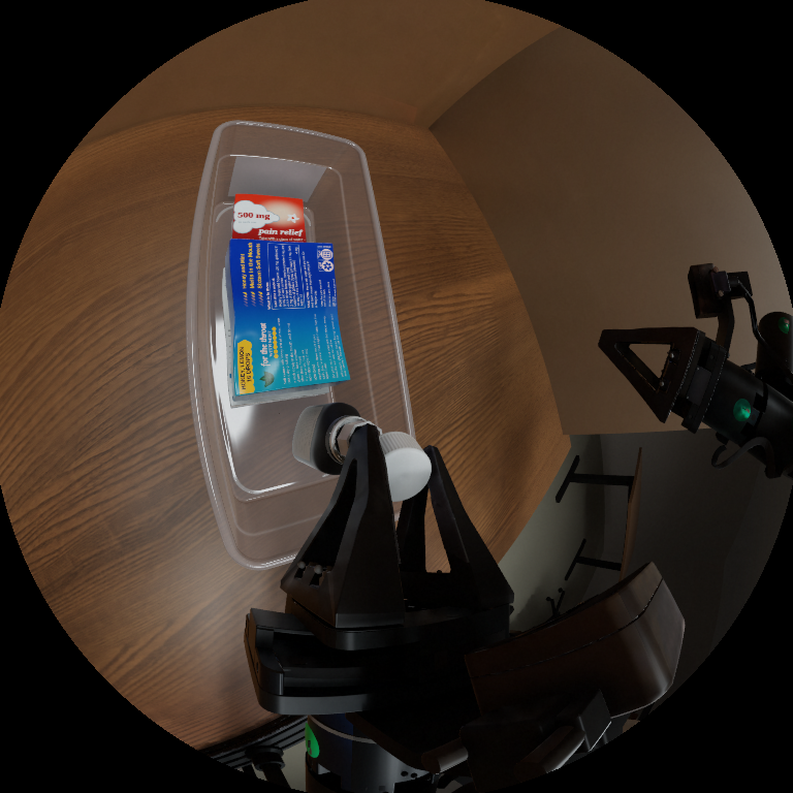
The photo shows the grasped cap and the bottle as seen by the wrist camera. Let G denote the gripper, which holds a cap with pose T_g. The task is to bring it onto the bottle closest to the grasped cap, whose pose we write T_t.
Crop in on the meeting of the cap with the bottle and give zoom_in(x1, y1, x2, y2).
zoom_in(330, 380, 470, 520)
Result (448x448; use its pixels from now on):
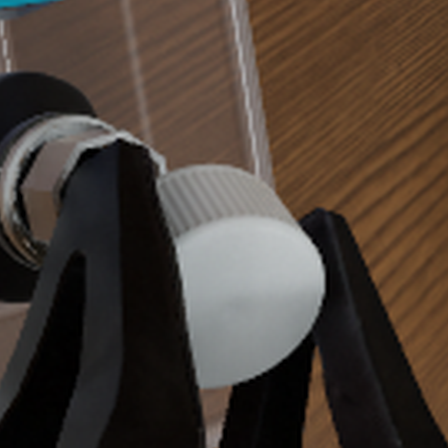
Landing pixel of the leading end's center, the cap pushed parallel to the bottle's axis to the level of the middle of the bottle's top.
(117, 236)
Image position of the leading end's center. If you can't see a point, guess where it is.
(194, 251)
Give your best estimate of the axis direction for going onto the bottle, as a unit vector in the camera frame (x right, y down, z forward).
[-0.58, 0.08, 0.81]
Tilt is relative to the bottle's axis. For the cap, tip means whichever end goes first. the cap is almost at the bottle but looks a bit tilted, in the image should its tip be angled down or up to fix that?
its tip should be angled down.
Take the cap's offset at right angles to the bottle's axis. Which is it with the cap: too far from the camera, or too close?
Too far from the camera, 2 mm.
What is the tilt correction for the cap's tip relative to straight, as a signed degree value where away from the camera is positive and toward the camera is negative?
-10°
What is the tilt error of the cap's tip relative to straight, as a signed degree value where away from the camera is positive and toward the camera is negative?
+10°
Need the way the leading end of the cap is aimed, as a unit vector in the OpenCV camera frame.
[-0.32, -0.32, 0.89]
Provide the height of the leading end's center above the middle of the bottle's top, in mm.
23
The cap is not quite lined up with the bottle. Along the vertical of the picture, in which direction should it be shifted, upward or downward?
Upward
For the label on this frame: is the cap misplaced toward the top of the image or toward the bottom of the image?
Bottom
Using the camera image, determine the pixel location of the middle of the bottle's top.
(115, 200)
